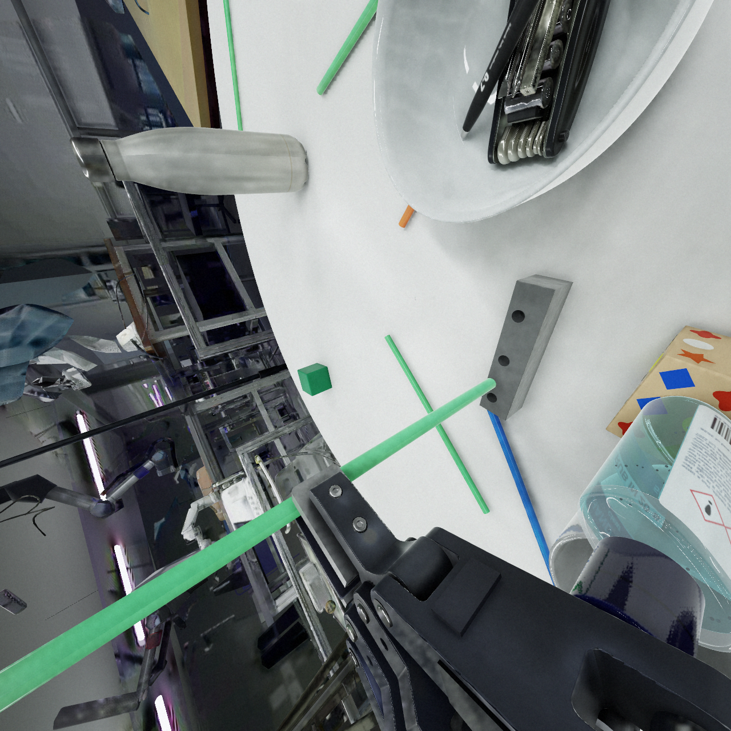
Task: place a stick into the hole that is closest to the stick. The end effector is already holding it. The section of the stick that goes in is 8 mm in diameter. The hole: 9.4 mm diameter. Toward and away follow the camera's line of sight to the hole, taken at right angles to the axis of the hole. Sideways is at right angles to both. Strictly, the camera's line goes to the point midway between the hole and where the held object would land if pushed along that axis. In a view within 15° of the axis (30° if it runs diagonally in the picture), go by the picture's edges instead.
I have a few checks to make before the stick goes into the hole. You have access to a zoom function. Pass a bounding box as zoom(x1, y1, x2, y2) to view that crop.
zoom(440, 340, 540, 440)
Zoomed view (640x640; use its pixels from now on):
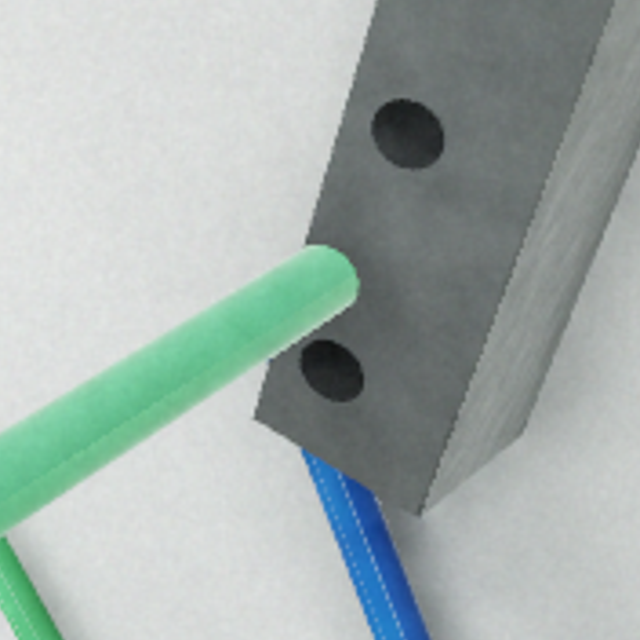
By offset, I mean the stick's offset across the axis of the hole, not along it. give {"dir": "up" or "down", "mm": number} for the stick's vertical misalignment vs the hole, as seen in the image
{"dir": "down", "mm": 9.1}
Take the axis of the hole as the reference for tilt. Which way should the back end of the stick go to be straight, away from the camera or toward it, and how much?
Away from the camera, 5 degrees.
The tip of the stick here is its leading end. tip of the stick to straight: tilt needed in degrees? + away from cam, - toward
-5°
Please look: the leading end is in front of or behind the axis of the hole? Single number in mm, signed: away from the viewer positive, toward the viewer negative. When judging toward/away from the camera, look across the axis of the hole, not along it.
-3.9
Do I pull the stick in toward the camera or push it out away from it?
Push it out away from the camera, 3.9 mm.
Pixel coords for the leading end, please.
(323, 278)
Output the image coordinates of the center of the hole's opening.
(407, 134)
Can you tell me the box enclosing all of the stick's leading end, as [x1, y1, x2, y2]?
[289, 245, 358, 312]
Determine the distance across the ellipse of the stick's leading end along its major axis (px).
75 px
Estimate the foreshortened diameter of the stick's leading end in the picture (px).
61 px
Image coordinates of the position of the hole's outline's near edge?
(435, 116)
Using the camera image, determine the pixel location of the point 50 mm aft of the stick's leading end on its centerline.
(66, 440)
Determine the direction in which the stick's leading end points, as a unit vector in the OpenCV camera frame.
[0.76, -0.28, 0.58]
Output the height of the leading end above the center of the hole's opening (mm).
33.9 mm
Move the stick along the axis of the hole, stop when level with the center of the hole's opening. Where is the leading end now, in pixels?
(477, 180)
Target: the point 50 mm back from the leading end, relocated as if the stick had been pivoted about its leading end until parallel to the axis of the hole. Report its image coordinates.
(40, 460)
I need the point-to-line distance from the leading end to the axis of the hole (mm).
9.9 mm
